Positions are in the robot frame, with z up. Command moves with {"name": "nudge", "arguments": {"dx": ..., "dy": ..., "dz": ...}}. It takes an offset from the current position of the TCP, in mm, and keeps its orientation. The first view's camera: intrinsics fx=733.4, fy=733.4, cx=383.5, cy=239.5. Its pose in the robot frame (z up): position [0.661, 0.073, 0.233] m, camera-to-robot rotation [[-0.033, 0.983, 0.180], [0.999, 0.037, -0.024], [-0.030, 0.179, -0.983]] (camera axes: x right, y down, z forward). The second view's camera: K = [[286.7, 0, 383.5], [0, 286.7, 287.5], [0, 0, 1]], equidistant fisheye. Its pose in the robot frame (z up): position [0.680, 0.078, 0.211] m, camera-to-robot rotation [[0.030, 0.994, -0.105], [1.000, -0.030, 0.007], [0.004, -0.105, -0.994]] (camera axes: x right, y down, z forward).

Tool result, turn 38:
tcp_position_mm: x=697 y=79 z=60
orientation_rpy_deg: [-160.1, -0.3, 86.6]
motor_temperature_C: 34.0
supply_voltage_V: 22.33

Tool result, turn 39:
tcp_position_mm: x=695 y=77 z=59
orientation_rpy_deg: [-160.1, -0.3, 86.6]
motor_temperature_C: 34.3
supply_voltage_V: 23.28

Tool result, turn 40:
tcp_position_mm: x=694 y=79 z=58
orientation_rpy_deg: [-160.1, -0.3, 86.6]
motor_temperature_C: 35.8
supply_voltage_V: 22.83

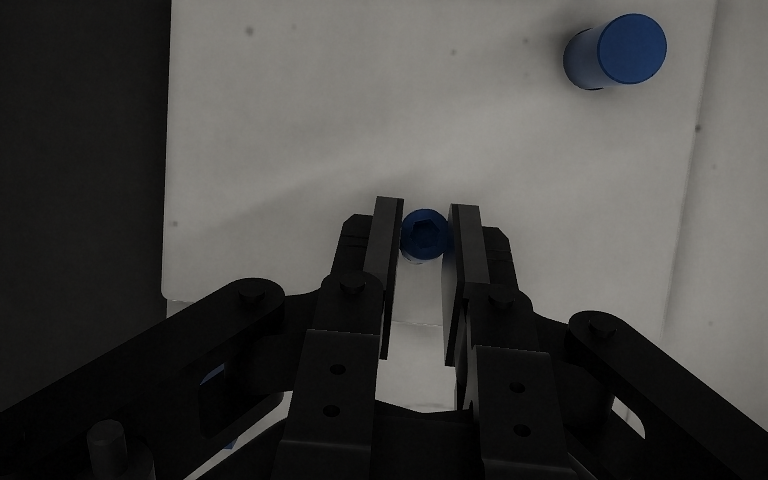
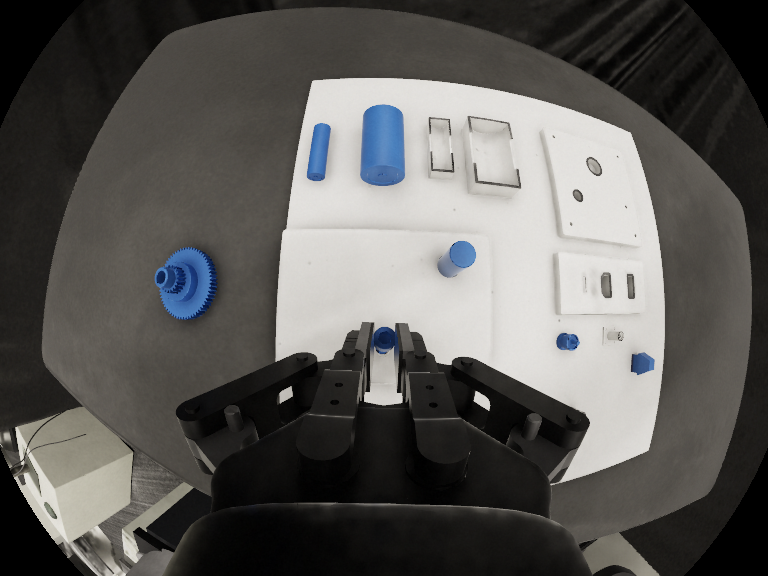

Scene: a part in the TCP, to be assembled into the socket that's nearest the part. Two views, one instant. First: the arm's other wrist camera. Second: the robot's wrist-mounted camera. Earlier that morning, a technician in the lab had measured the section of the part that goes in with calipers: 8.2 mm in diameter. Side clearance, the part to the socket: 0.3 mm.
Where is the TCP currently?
x=694 y=79 z=58
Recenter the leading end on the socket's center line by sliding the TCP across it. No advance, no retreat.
{"name": "nudge", "arguments": {"dx": 3, "dy": 1, "dz": 0}}
